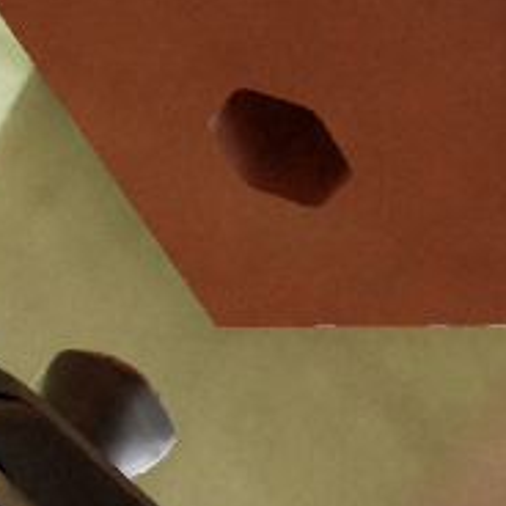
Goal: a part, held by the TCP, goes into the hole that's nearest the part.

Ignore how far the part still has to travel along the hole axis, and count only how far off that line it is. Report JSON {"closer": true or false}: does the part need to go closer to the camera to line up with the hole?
{"closer": false}

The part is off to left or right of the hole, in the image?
Right
